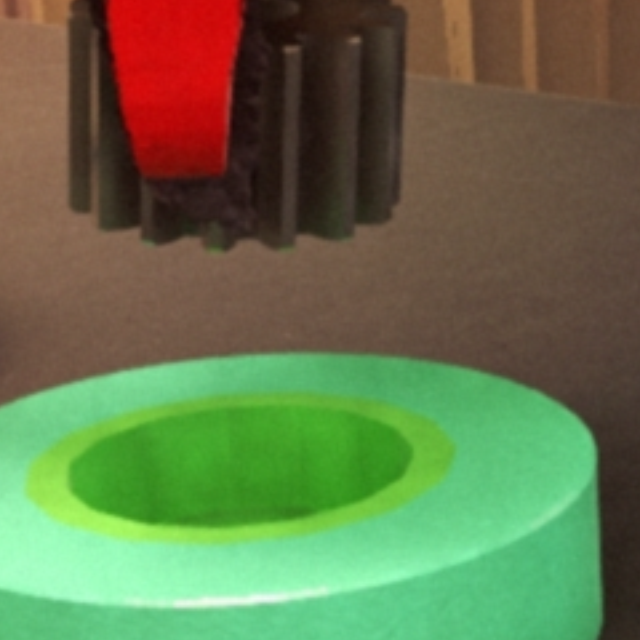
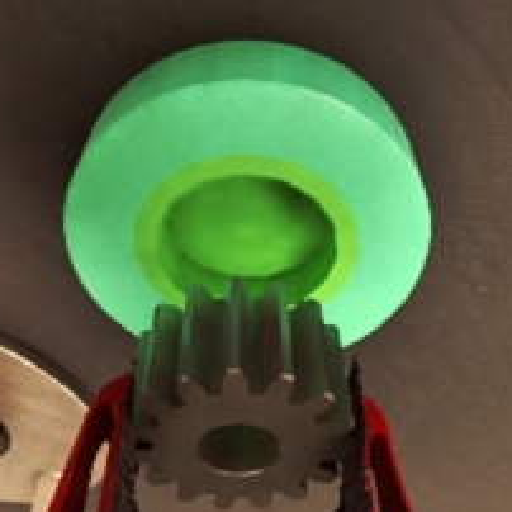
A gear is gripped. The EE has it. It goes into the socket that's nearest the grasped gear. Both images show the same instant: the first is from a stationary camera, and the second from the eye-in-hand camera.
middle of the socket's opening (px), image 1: (238, 463)
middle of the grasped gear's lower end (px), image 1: (232, 201)
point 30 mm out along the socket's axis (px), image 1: (220, 245)
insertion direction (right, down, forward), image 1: [0.09, 0.94, 0.34]
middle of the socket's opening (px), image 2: (245, 250)
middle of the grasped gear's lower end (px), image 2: (240, 354)
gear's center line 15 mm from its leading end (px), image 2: (239, 408)
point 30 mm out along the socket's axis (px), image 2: (241, 340)
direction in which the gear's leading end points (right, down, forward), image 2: [0.05, -0.54, 0.84]
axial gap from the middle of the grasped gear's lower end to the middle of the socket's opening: 36 mm
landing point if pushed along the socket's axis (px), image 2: (245, 244)
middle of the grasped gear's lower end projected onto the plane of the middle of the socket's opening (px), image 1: (253, 462)
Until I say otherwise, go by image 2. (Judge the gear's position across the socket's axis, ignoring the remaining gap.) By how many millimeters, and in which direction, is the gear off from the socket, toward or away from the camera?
2 mm toward the camera
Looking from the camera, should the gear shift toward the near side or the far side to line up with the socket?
Far side
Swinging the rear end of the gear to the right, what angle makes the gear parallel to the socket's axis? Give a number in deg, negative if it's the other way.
-2
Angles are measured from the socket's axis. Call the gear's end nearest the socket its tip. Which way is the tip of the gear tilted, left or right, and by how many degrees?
Left, 2 degrees
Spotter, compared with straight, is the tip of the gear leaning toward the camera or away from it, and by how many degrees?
Away from the camera, 5°
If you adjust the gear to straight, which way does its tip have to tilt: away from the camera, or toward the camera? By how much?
Toward the camera, 5 degrees
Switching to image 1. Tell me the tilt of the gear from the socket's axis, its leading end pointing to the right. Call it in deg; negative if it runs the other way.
-5
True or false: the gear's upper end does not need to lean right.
true
